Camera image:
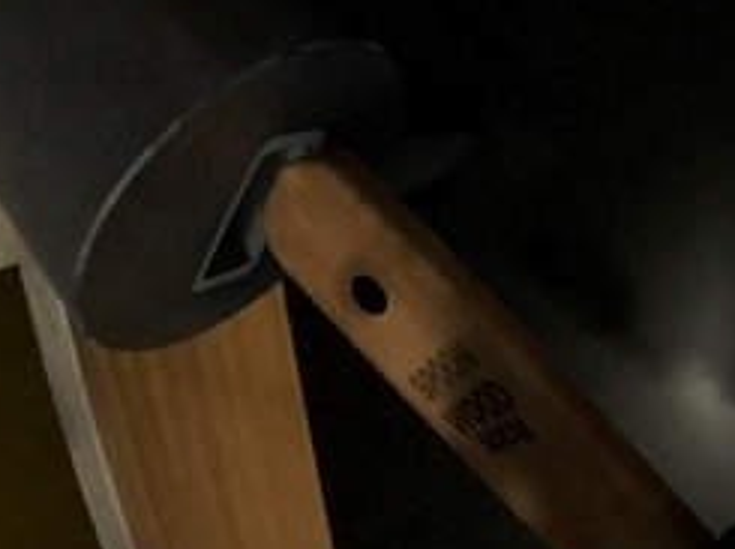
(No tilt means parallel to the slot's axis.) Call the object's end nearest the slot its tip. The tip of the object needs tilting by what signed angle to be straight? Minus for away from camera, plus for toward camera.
-5.8°

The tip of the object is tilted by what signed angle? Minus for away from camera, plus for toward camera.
+5.8°

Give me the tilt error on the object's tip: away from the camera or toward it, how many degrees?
Toward the camera, 5.8°

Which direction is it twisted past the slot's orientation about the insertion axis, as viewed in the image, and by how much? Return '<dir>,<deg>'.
counterclockwise,11.5

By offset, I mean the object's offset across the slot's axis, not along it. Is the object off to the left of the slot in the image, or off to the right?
It's off to the right.

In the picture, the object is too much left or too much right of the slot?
Too much right

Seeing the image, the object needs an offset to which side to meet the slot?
The left

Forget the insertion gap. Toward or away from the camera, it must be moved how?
Away from the camera

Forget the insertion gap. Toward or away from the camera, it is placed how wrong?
Too much toward the camera

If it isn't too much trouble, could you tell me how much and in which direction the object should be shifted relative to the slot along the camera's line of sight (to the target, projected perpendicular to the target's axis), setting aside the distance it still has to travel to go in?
4.1 mm away from the camera
